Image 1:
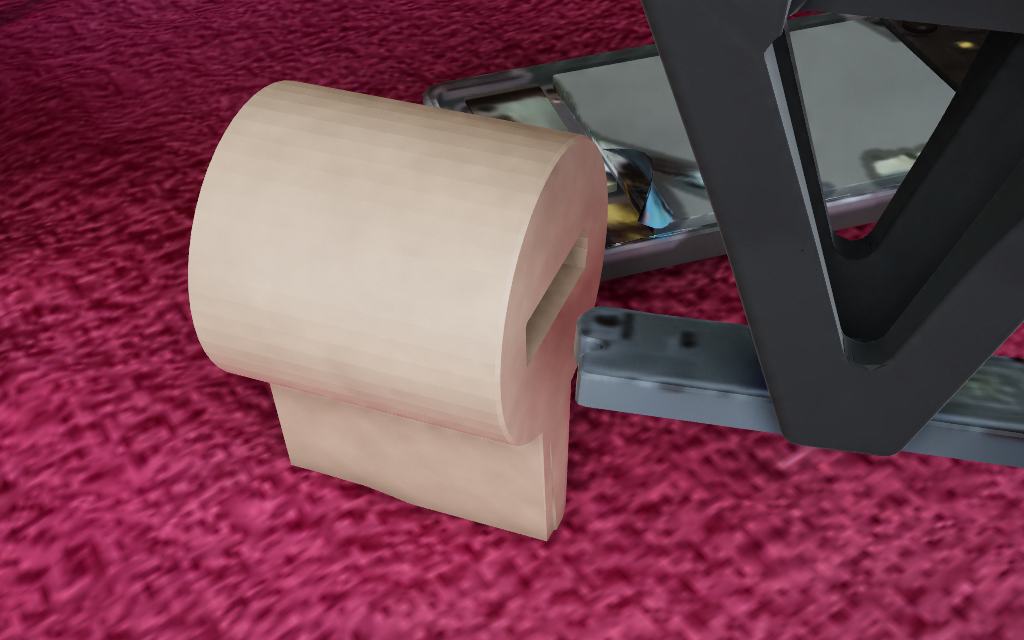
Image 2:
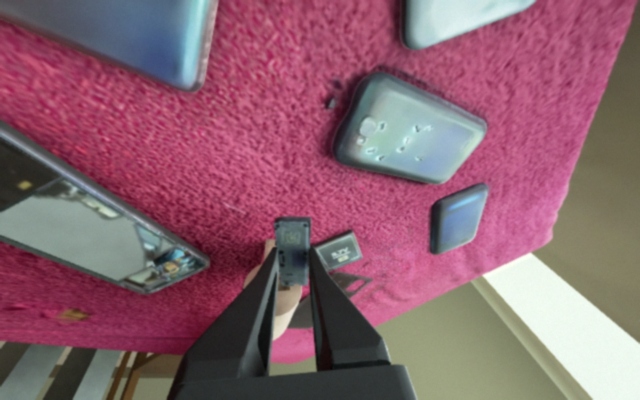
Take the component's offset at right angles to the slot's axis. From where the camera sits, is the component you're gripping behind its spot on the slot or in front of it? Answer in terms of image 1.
In front
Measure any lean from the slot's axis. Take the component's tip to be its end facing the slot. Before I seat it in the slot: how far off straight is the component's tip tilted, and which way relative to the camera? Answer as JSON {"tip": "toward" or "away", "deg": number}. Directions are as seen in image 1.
{"tip": "toward", "deg": 13}
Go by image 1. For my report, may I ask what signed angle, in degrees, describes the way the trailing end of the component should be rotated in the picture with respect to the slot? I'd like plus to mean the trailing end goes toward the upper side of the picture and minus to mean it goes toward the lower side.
-6°
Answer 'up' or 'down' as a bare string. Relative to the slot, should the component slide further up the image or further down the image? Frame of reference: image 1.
up
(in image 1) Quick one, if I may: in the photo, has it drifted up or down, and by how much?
Down, 7.4 mm
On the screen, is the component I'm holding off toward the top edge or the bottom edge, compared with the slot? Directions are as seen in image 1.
bottom
